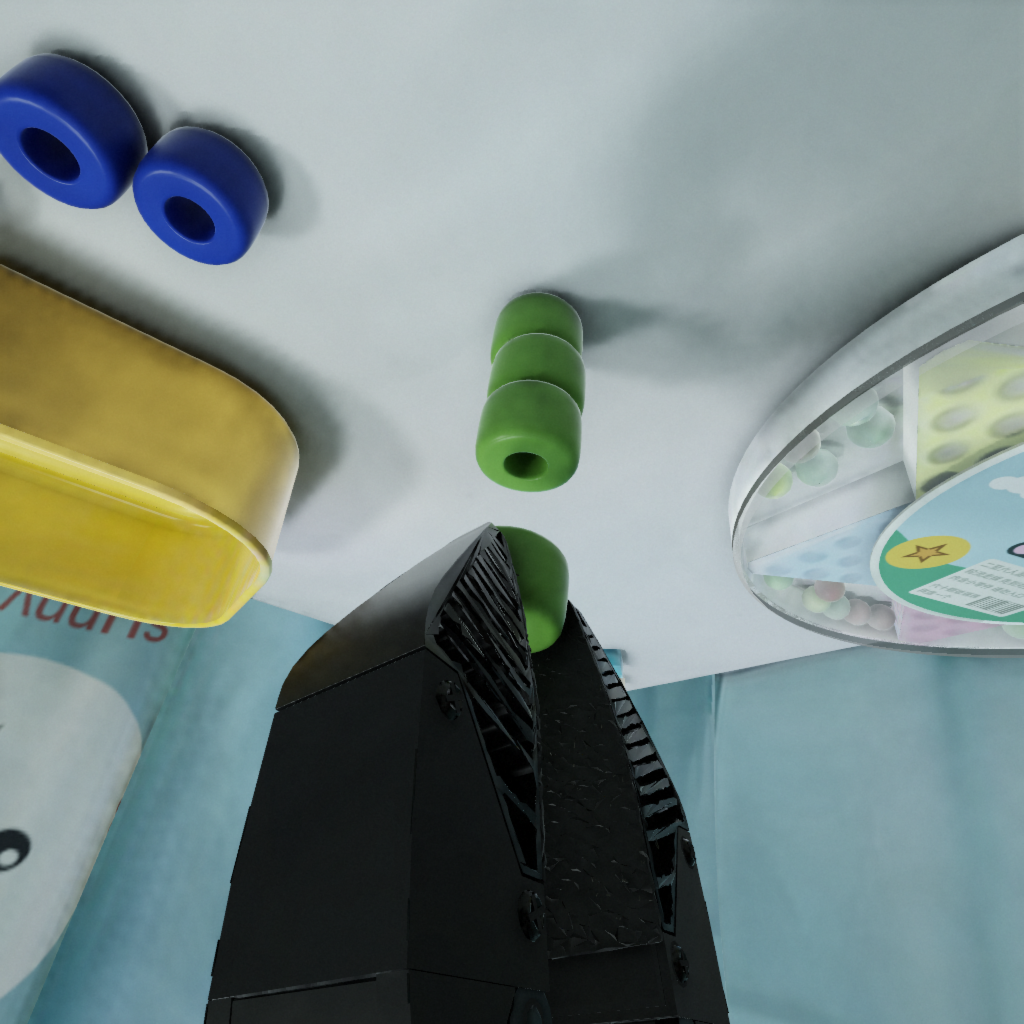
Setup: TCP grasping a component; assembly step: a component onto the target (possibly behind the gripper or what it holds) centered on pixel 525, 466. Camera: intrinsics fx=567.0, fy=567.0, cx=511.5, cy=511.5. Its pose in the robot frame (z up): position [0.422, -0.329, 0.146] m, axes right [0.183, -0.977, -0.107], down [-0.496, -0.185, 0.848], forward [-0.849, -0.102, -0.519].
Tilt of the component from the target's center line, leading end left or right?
right
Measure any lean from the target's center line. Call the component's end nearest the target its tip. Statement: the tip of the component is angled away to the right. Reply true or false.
true
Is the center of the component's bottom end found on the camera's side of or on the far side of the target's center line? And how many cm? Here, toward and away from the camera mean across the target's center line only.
far side, 0.04 cm
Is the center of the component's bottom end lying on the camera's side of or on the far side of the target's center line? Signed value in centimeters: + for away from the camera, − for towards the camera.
+0.04
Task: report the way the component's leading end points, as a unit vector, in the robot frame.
[-0.13, -0.07, -0.99]
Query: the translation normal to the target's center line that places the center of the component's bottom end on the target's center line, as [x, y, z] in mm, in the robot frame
[0.5, -0.7, 0.0]
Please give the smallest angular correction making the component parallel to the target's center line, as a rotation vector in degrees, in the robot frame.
[4, -7, 0]
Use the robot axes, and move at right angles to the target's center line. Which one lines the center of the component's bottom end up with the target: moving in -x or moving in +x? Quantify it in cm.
+x, 0.05 cm
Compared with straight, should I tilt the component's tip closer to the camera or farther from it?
Closer to the camera.
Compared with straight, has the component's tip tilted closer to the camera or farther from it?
Farther from the camera.
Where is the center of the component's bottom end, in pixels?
(512, 557)
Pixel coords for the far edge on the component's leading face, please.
(508, 586)
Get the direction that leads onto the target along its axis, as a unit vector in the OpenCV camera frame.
[0.11, -0.85, 0.52]
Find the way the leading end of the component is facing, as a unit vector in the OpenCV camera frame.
[0.15, -0.76, 0.63]
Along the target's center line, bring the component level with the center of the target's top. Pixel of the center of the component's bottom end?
(523, 467)
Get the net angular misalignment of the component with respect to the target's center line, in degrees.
8.3°
